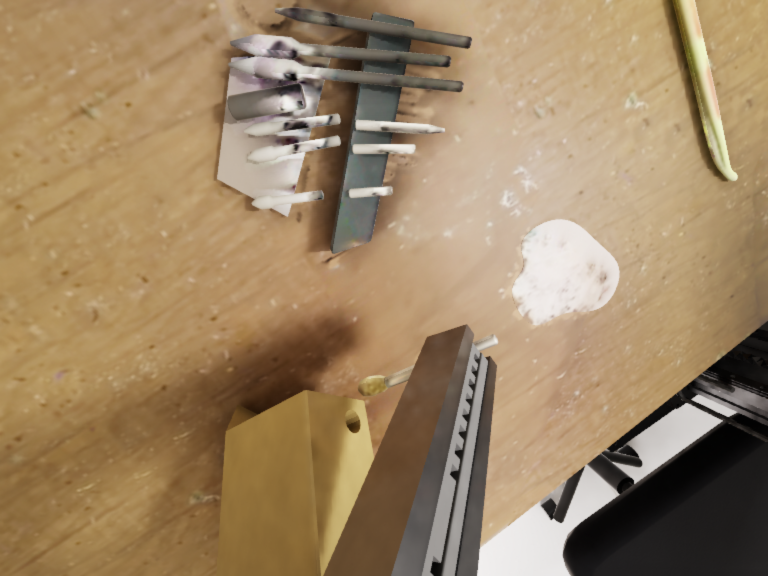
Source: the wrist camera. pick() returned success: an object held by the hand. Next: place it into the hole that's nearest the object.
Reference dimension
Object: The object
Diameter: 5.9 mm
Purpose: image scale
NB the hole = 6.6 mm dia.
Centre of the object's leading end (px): x=360, y=390
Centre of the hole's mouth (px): x=353, y=421
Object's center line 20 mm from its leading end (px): x=412, y=369
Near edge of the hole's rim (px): x=346, y=424
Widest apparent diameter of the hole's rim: 24 px
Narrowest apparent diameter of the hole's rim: 14 px
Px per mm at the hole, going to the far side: 2.2
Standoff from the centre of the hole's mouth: 1.6 mm
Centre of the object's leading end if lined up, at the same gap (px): x=357, y=419
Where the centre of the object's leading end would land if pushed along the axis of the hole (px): x=356, y=391
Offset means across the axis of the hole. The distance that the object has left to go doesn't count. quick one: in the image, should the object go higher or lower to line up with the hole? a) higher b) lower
b
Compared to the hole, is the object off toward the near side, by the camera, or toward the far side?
Toward the far side, 6.9 mm.
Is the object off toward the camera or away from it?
away
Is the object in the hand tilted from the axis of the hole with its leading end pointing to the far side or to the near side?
Far side
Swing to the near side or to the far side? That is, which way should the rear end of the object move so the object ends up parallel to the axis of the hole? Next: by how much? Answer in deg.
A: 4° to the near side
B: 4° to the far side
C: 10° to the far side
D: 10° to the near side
B
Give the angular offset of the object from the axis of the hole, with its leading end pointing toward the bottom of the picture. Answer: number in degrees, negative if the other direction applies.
-3
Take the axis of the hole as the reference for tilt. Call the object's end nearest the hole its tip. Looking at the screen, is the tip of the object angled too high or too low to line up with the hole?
Too high
